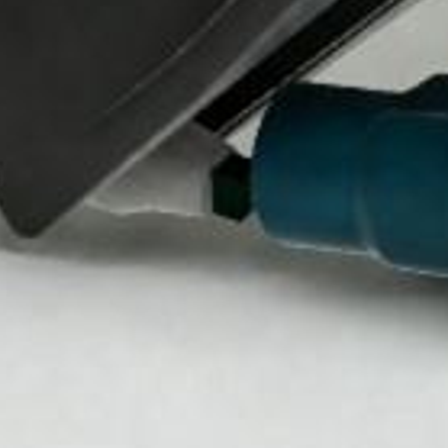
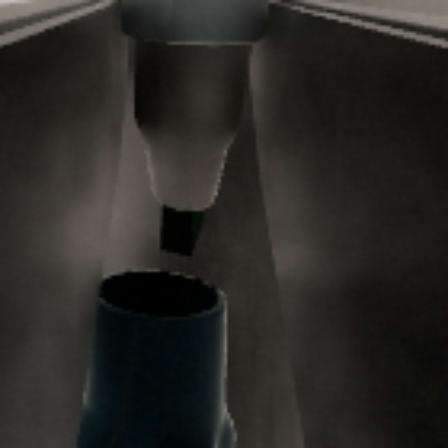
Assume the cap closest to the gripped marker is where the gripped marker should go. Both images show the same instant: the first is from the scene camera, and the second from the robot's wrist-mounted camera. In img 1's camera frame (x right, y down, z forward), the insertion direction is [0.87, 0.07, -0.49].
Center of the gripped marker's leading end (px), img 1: [271, 193]
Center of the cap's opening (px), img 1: [292, 162]
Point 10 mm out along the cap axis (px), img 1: [194, 150]
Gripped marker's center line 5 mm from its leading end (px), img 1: [223, 176]
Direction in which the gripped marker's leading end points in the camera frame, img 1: [0.85, 0.27, -0.45]
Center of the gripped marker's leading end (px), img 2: [179, 247]
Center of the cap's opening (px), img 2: [157, 291]
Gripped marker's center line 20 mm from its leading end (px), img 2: [187, 65]
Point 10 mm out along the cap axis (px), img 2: [161, 191]
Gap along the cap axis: 3.6 mm
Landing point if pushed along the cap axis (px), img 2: [178, 281]
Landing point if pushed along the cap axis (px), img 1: [306, 197]
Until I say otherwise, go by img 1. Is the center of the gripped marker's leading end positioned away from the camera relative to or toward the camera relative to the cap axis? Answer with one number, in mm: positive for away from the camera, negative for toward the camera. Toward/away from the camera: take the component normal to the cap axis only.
3.1
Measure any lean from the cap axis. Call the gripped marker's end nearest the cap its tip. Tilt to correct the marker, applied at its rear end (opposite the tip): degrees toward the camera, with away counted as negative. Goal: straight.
-3°
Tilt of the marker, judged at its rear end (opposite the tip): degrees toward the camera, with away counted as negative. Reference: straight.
3°
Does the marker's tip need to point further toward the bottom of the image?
No
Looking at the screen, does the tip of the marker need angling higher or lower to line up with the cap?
Higher
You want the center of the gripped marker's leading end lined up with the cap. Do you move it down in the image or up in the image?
Up
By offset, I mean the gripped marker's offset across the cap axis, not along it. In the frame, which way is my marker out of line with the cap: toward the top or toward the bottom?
bottom
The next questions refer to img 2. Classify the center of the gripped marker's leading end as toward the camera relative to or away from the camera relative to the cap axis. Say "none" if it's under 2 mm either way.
Away
